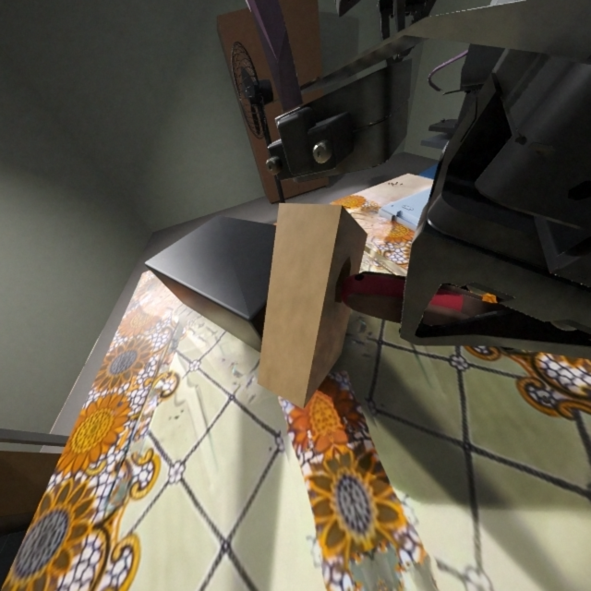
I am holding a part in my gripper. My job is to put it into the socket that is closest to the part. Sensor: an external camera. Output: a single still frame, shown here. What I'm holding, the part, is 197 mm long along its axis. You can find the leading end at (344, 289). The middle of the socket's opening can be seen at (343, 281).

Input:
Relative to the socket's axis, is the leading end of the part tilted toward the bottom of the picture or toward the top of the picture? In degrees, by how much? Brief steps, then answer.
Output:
Leading end at (344, 289)
50 mm back along its center line: (428, 306)
If it were straight, that would be at (426, 307)
The difference has a component of 2.0 px toward the top of the picture
At about 1.72 px/mm, that's 2.0 / 1.72 = 1.2 mm
Its rear end leans asin(1.2 / 50) = 1° that way, so its leading end points toward the bottom of the picture
So: 1° down
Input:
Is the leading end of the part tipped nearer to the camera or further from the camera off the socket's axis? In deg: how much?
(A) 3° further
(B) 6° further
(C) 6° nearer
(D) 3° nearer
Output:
B
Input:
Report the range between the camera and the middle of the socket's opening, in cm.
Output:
14.1 cm
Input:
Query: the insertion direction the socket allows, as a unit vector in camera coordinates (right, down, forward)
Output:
[-0.87, -0.23, 0.44]
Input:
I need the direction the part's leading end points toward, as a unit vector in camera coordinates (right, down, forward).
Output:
[-0.82, -0.21, 0.53]
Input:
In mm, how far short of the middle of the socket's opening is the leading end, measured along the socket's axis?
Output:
2.0 mm
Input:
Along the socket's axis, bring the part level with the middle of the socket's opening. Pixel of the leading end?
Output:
(341, 288)
